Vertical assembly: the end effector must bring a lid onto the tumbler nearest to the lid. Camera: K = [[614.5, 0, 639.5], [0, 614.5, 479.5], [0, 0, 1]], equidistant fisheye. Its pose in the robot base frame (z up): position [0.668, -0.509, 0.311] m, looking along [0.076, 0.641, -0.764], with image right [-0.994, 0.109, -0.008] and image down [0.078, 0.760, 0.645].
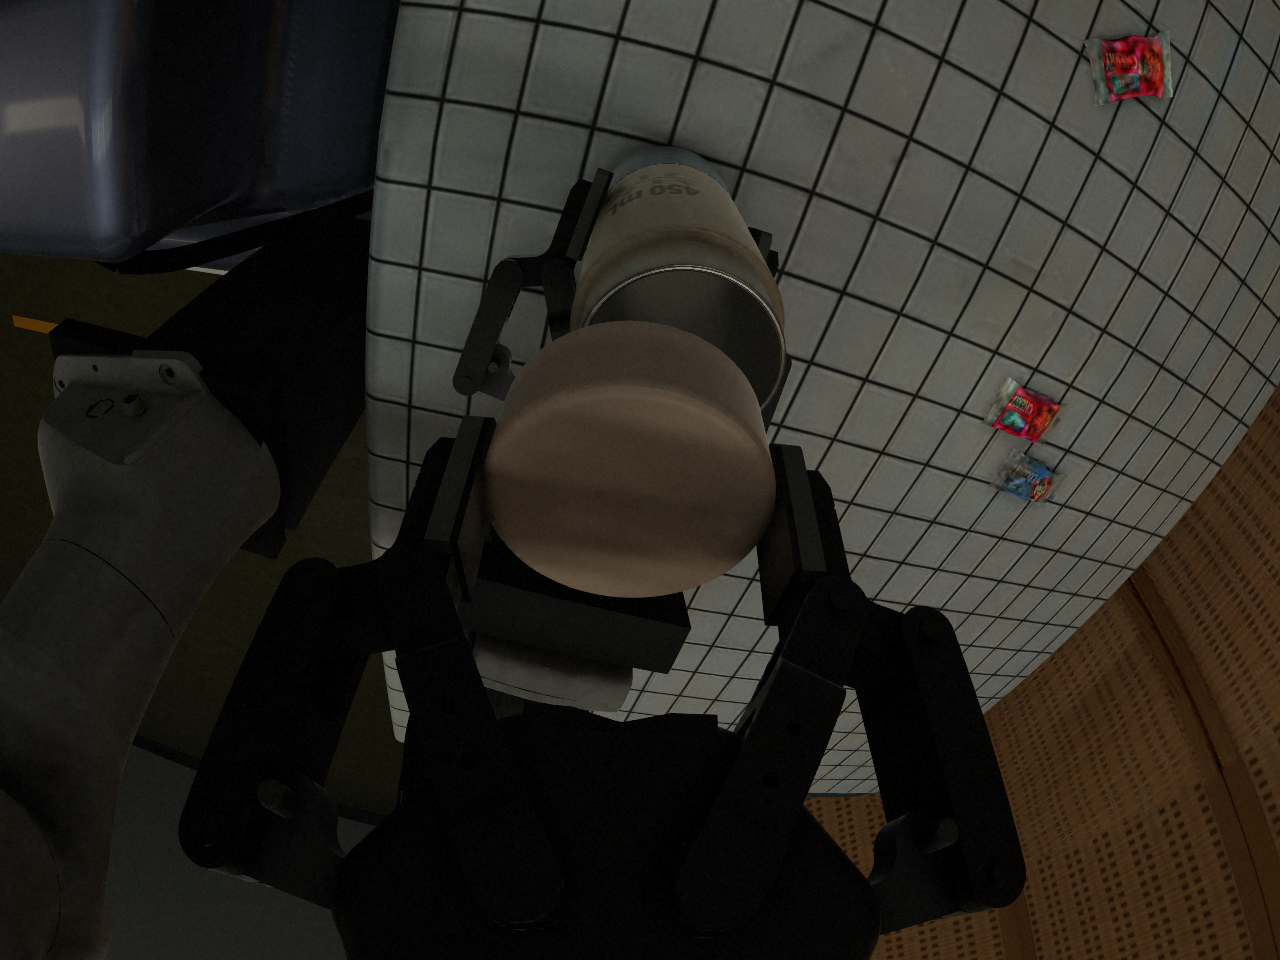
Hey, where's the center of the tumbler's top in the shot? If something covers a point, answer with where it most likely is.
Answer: (681, 364)
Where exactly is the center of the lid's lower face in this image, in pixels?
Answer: (631, 436)
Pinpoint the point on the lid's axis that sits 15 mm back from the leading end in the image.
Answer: (629, 477)
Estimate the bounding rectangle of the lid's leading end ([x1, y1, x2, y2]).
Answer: [503, 319, 761, 527]
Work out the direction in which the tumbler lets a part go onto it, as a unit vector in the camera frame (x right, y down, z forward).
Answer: [0.01, -0.65, 0.76]
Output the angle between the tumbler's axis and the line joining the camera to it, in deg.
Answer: 29.5
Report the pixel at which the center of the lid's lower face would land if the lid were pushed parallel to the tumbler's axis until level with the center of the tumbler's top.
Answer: (633, 390)
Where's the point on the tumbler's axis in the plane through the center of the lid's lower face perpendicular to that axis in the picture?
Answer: (686, 409)
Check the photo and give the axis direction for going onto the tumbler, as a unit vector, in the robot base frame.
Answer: [0.00, 0.00, -1.00]
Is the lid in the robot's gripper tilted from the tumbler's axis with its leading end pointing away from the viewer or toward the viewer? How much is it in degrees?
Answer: 1.4 degrees toward
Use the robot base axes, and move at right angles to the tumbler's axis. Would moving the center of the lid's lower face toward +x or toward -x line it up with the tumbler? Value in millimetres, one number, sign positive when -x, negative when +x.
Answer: 13.8
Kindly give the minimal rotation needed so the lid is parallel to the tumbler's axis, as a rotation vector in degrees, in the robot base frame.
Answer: [1, -1, 0]
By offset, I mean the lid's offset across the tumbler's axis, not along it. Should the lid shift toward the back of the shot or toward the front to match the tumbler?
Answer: Toward the front
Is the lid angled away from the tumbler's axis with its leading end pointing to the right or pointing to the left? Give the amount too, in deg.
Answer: 0.8 degrees right
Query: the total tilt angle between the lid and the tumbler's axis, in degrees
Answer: 1.6
